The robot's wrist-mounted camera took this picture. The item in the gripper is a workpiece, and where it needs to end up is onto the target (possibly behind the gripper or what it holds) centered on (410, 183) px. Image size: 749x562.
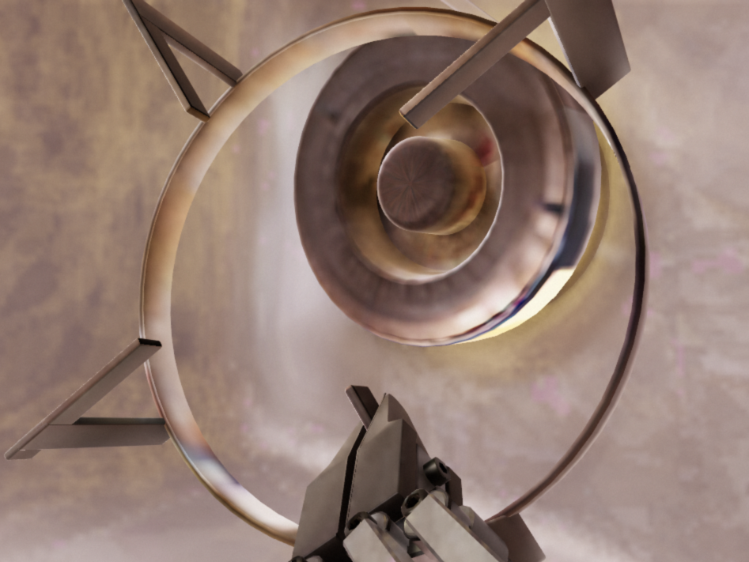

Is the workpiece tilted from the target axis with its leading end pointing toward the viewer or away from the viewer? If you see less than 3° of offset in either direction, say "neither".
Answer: Away
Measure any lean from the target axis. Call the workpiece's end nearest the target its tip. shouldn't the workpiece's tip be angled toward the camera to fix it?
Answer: yes
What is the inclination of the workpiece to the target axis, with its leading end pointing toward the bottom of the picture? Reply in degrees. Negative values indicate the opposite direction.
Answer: 13.0
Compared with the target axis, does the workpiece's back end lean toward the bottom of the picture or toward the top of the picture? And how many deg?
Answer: 13.0° up
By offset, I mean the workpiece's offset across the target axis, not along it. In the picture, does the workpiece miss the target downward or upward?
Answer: It misses downward in the picture.
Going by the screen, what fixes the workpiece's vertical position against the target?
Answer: Bring it higher
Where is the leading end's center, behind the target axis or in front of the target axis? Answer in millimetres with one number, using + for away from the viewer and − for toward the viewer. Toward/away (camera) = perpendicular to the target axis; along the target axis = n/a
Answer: -24.4
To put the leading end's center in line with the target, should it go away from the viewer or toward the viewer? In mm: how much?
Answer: 24.4 mm away
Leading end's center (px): (369, 278)
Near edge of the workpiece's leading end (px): (648, 309)
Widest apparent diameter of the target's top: 262 px
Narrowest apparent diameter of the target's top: 217 px
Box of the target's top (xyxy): [312, 50, 531, 311]
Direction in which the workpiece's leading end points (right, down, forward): [0.45, 0.14, 0.88]
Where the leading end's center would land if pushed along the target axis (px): (456, 272)
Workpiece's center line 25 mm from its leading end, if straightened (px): (323, 281)
